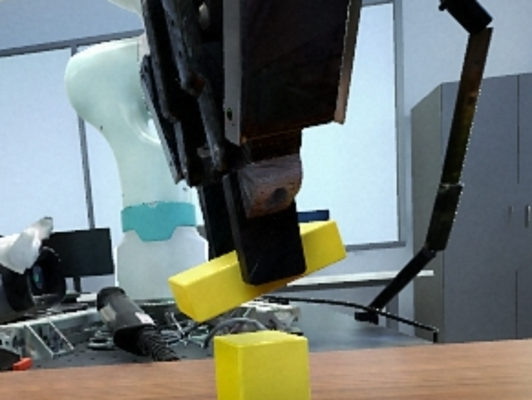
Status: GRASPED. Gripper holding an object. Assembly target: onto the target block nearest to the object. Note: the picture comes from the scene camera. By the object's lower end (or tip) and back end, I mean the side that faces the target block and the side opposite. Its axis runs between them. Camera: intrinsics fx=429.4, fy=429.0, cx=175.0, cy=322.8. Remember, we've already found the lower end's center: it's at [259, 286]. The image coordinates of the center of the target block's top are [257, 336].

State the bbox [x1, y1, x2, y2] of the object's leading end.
[180, 255, 349, 324]
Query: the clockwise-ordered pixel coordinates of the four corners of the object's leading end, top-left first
[180, 312], [308, 255], [349, 257], [198, 324]
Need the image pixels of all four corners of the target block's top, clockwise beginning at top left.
[211, 336], [275, 329], [310, 336], [236, 345]
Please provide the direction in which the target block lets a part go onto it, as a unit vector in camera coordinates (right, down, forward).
[0.08, 0.99, 0.11]
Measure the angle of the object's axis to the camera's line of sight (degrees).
77
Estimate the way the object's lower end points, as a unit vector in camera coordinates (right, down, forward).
[0.36, 0.90, 0.24]
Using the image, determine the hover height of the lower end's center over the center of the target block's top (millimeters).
20.1
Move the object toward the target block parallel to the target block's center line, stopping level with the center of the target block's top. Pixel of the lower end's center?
[262, 338]
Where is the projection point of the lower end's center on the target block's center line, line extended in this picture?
[255, 286]
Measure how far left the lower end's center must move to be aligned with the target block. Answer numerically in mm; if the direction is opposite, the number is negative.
1.7
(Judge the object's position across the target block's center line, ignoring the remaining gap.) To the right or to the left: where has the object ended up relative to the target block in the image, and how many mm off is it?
To the right, 1.7 mm
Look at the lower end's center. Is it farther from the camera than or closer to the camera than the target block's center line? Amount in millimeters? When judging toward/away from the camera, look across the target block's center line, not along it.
Hard to tell from this view: somewhere between 22.0 mm closer and 1.0 mm closer. I'd look again from closer, or from another side.
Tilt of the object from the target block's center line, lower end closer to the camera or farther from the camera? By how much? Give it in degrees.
12° farther
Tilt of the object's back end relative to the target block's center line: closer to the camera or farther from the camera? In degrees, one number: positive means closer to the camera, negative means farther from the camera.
12
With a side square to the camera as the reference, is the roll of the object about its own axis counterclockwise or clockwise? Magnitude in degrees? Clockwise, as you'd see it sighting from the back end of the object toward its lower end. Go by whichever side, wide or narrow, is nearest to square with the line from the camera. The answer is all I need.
20° counterclockwise
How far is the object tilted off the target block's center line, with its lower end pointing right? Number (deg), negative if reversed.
15
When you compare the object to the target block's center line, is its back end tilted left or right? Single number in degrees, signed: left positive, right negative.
15
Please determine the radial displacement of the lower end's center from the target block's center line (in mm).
5.1
